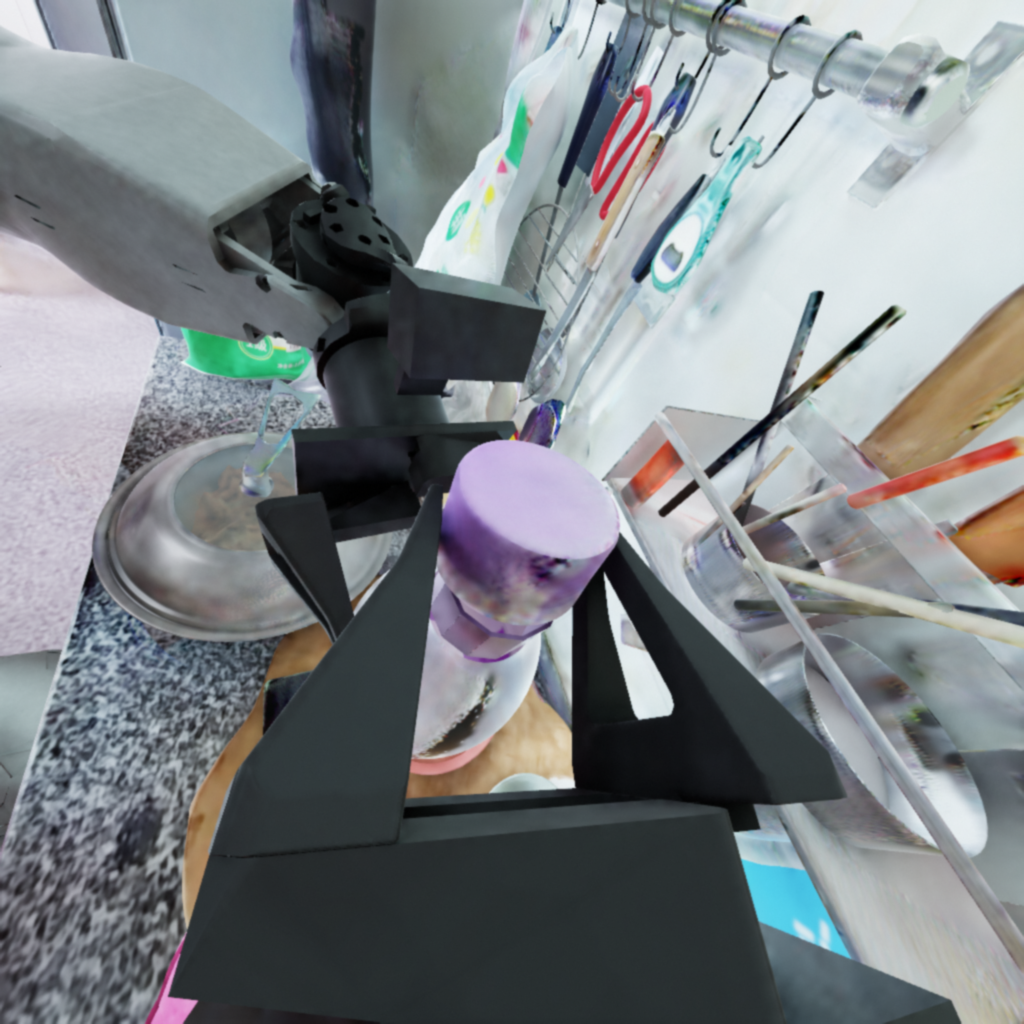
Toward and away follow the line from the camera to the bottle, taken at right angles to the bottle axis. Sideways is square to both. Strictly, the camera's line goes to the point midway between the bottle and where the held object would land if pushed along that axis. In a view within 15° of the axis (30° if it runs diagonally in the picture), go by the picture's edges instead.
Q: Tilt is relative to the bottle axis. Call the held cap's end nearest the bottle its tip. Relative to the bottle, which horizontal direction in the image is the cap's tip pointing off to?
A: Right
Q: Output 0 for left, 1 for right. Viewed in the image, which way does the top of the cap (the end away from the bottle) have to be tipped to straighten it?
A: 1
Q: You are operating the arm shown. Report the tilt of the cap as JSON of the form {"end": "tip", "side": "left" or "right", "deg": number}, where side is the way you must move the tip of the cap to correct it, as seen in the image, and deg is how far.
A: {"end": "tip", "side": "left", "deg": 9}
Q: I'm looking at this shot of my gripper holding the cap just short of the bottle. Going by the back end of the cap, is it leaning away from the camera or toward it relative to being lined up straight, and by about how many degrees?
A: Away from the camera, 6°
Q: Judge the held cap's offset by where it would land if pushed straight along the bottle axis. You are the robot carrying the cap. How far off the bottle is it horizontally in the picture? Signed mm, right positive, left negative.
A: -4.2 mm
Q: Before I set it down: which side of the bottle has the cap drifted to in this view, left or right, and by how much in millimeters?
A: Left, 4.2 millimeters
